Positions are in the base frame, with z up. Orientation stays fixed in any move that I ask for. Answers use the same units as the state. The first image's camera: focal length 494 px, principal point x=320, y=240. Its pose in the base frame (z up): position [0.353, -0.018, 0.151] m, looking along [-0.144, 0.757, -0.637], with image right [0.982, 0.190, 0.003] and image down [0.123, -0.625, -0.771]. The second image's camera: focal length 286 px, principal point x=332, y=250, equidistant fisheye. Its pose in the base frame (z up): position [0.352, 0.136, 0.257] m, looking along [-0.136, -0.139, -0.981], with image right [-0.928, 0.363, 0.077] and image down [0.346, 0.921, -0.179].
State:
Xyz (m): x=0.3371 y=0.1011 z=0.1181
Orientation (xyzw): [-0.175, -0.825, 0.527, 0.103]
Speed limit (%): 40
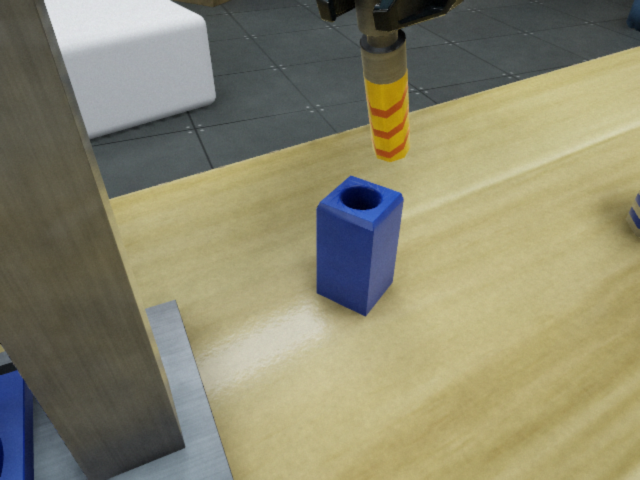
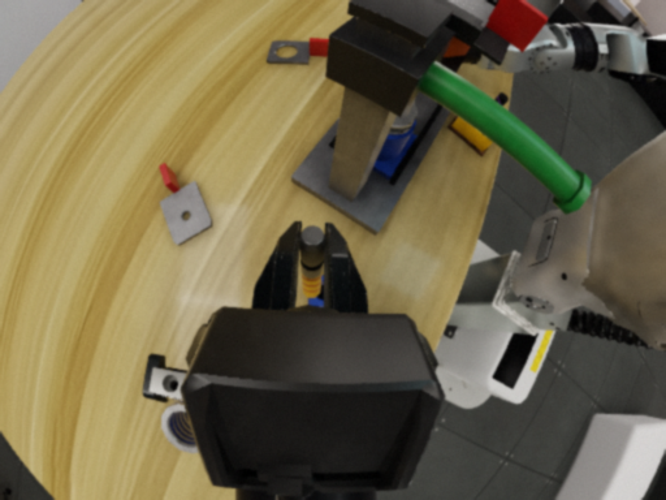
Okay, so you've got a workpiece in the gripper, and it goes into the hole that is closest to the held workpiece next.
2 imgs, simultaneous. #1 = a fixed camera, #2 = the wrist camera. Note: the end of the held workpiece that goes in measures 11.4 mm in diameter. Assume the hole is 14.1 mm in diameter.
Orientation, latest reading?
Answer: [-0.175, -0.825, 0.527, 0.103]

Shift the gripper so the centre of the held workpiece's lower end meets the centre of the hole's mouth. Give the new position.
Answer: x=0.3279 y=0.1044 z=0.0954
